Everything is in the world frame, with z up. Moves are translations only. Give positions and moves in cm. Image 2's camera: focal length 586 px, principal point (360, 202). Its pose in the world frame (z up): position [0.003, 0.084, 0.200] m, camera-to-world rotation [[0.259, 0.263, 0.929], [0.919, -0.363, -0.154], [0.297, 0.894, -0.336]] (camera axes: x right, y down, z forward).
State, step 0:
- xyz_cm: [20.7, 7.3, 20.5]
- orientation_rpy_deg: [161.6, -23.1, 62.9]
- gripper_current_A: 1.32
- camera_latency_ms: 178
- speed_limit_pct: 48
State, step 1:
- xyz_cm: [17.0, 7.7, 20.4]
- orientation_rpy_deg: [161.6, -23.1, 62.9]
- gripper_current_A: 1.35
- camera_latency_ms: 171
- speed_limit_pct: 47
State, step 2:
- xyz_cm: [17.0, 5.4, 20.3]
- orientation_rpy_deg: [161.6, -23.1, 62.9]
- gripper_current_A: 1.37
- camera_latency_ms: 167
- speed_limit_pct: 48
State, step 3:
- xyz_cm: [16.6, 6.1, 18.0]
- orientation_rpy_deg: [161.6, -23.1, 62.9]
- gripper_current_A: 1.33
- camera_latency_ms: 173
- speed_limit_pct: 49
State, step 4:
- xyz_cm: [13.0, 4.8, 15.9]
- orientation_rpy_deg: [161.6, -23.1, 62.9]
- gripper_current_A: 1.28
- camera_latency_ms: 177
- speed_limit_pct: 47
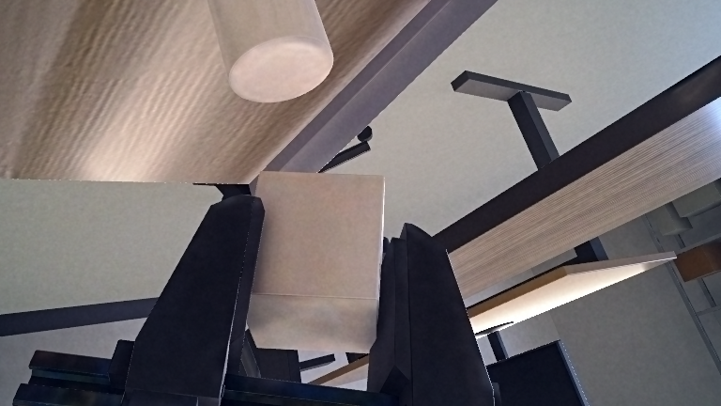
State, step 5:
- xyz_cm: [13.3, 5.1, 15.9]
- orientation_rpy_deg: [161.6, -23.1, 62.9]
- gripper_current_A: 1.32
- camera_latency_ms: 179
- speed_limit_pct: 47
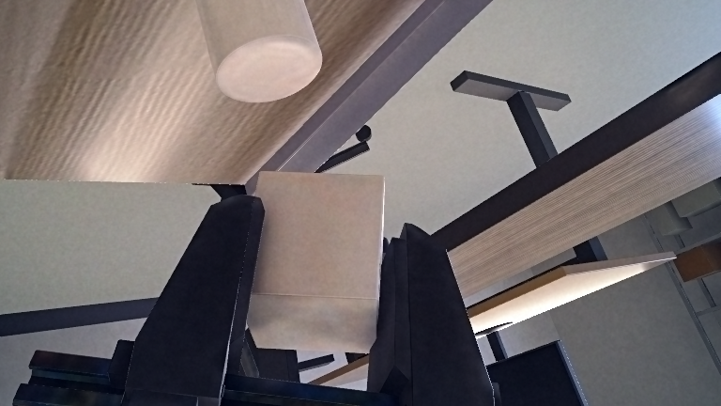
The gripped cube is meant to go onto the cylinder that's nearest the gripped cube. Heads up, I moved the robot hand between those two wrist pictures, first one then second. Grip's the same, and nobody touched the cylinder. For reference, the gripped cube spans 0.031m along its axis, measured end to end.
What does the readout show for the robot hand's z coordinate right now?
15.9 cm
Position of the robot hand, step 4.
[13.0, 4.8, 15.9]
